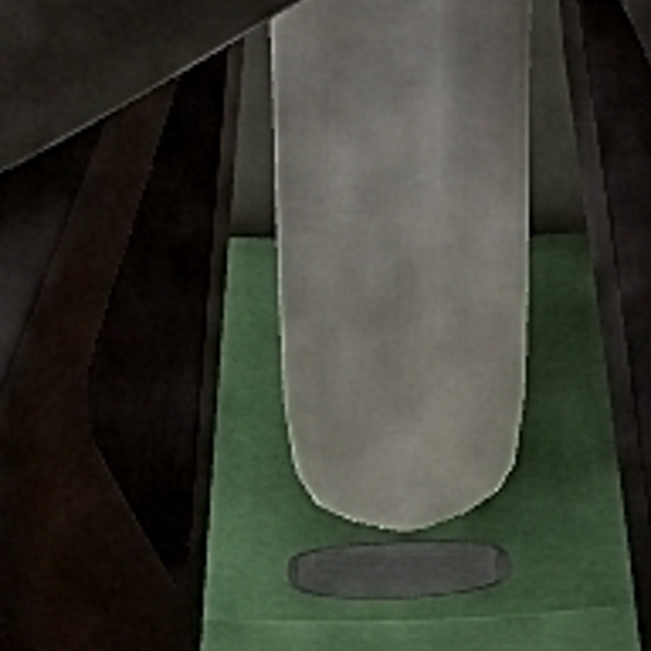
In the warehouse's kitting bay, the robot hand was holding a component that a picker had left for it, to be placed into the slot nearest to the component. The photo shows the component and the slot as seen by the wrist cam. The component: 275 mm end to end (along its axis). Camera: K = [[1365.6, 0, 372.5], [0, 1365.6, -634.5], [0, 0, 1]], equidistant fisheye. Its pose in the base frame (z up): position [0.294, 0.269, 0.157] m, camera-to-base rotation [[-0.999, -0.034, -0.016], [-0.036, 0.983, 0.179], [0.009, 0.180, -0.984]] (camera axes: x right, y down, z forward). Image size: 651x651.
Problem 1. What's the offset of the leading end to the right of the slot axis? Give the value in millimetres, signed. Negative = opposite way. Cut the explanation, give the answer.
-0.1
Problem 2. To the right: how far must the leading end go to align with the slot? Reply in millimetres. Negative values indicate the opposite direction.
0.1
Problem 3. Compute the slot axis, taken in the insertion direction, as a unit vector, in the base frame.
[0.00, 1.00, 0.00]
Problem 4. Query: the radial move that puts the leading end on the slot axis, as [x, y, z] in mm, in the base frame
[-0.2, 0.0, -0.2]
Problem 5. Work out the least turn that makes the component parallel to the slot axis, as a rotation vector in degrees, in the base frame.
[1, 0, -3]
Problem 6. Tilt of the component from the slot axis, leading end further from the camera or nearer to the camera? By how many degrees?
1° further
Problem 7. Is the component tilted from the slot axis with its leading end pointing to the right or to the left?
Right
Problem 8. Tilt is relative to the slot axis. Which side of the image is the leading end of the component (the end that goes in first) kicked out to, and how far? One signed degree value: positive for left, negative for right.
-3°
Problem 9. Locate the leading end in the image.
(406, 505)
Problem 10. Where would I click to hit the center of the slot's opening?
(399, 569)
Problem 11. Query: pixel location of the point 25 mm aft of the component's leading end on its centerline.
(405, 397)
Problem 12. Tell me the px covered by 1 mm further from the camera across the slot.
6.0
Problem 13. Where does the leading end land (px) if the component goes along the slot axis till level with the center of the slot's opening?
(398, 571)
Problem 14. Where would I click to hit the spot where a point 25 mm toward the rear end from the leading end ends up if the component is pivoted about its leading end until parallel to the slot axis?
(417, 394)
